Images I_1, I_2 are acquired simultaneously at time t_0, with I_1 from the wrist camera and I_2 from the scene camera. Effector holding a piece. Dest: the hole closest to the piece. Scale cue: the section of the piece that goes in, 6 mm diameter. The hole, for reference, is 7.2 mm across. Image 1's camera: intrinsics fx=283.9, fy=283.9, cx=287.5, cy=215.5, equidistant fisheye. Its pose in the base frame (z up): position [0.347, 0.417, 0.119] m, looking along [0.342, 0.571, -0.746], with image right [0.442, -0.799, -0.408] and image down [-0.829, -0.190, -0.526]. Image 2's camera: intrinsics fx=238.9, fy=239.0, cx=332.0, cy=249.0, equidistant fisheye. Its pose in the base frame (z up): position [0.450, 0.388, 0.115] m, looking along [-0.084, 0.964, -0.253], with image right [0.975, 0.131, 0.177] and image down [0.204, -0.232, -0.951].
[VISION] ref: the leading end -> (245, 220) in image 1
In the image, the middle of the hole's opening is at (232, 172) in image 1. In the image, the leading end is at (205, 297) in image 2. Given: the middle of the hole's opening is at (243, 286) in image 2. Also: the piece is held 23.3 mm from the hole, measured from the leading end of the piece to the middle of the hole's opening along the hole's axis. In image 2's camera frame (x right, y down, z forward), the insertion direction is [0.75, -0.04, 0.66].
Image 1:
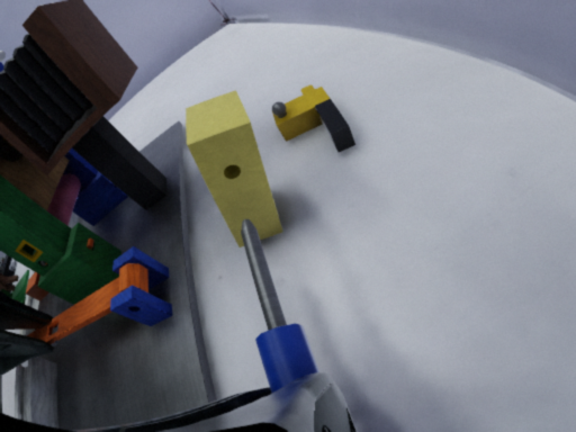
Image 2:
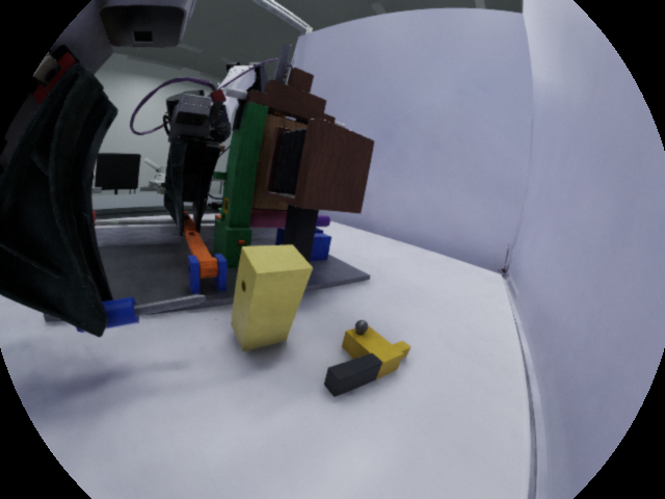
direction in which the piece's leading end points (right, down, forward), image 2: [0.80, -0.13, 0.59]
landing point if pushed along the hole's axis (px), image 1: (235, 182)
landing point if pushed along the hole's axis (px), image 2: (242, 292)
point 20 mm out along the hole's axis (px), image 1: (240, 203)
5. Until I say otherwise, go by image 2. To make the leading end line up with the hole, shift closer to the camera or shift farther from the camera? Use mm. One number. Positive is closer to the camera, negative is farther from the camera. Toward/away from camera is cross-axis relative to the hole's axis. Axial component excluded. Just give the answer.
4.6
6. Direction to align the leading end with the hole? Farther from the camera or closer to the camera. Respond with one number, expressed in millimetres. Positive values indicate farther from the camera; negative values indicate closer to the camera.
-4.6
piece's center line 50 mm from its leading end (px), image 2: (125, 312)
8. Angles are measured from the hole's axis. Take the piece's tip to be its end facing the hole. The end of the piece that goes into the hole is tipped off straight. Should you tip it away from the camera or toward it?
away
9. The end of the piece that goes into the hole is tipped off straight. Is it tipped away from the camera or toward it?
toward
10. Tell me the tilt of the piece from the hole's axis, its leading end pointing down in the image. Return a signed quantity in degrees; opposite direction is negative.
-4
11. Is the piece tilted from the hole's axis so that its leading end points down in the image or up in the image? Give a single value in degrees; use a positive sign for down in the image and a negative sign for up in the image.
-4
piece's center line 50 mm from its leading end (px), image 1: (285, 352)
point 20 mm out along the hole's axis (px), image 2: (211, 289)
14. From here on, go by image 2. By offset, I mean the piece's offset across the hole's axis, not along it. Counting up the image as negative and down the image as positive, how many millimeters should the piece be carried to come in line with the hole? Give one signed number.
-4.0 mm
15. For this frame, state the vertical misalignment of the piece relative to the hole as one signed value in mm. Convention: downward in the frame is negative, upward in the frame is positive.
-4.0 mm
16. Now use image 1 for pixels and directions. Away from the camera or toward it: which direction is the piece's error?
Away from the camera.
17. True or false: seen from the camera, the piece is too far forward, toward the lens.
False
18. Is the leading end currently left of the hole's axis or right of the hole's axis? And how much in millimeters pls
right, 0.1 mm
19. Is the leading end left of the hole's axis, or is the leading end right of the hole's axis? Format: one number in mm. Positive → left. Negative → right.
-0.1
